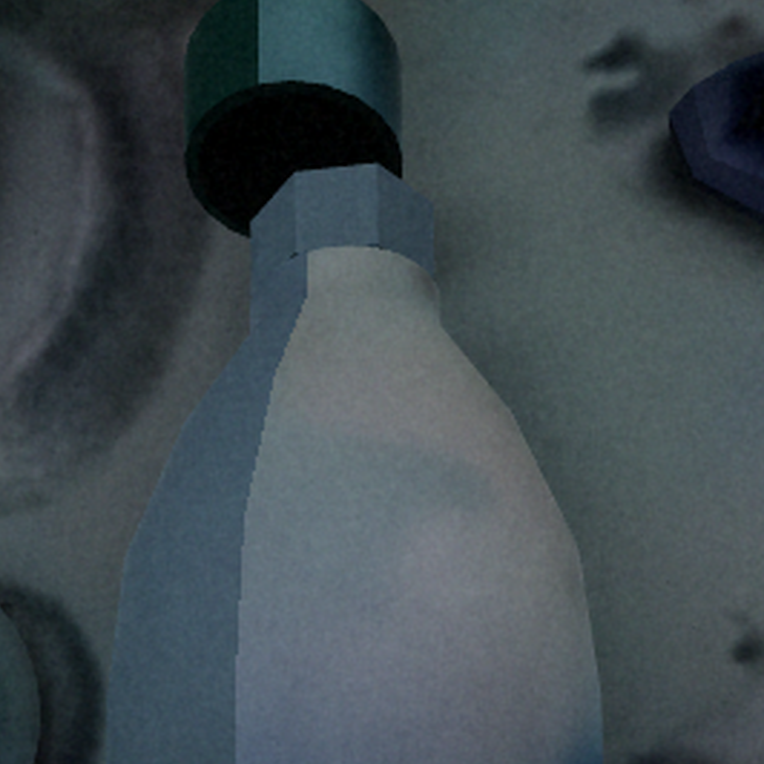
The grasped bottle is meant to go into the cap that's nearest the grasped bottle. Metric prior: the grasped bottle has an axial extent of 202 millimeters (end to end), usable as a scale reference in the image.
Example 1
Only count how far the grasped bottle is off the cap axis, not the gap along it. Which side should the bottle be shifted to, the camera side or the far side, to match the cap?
The far side, 2.4 mm.

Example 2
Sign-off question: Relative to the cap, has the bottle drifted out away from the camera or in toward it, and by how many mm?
In toward the camera, 2.4 mm

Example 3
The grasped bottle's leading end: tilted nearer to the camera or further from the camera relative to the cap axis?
further

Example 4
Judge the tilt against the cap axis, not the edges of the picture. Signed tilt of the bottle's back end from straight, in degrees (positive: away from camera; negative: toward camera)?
-5°
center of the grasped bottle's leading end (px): [343, 239]
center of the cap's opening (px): [294, 177]
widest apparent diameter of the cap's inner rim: 193 px
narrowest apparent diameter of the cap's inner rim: 144 px
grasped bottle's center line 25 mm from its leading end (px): [345, 397]
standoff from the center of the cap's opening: 11.1 mm
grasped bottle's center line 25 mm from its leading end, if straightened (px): [344, 403]
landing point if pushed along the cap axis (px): [342, 165]
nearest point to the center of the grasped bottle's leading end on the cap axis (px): [295, 249]
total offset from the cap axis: 7.9 mm
